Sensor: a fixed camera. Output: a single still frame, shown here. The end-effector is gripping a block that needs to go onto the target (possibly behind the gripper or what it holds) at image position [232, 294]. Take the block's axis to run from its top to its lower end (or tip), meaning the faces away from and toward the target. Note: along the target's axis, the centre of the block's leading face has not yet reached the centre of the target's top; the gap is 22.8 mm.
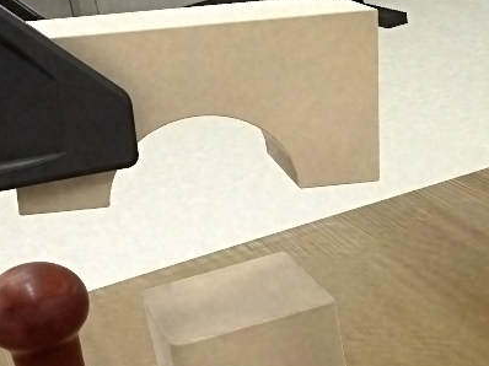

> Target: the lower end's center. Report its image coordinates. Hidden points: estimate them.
(190, 179)
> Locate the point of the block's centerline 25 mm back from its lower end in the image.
(181, 39)
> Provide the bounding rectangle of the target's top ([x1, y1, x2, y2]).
[139, 248, 335, 347]
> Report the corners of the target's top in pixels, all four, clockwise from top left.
(139, 290), (287, 248), (335, 299), (170, 347)
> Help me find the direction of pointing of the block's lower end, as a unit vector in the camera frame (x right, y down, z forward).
[0.08, 0.94, 0.33]
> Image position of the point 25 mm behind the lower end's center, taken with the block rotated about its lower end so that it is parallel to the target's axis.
(161, 44)
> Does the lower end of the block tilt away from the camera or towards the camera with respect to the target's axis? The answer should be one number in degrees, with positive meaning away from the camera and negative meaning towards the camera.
-4.3
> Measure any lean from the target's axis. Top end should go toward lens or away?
toward
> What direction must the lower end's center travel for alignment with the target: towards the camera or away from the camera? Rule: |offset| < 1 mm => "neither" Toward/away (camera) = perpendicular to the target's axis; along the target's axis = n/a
Towards
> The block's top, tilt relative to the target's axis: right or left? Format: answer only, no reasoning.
Right
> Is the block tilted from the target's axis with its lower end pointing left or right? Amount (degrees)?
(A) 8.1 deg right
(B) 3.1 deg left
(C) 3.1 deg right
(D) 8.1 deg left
D
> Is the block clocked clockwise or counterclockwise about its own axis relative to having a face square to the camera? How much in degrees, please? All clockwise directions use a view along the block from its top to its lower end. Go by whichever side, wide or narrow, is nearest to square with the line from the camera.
Counterclockwise, 6.5 deg
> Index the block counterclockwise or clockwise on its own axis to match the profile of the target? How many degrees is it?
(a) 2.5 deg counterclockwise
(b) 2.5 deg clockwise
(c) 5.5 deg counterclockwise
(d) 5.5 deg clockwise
c
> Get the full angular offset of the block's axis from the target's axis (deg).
9.2 deg
